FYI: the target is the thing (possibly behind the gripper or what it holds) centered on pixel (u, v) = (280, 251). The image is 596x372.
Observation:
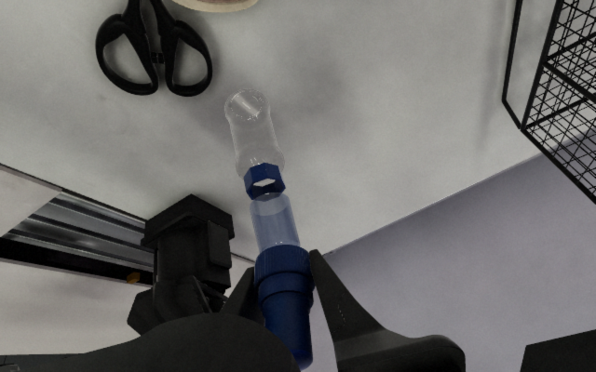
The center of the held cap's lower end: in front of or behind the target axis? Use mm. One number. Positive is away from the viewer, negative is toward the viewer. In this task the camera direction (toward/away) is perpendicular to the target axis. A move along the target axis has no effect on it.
2
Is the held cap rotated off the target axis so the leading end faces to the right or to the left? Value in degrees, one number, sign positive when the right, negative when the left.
8
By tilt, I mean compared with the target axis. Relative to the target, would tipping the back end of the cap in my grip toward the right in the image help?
Yes
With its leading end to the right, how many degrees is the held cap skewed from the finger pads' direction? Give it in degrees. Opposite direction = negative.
1
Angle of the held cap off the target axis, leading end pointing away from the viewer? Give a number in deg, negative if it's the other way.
15
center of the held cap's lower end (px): (283, 263)
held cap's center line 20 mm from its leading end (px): (286, 301)
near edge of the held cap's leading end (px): (280, 244)
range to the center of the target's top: 14.7 cm
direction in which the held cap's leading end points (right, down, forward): [-0.08, -0.62, 0.78]
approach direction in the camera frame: [-0.25, -0.77, 0.58]
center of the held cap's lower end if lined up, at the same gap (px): (283, 261)
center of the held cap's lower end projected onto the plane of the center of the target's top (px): (281, 252)
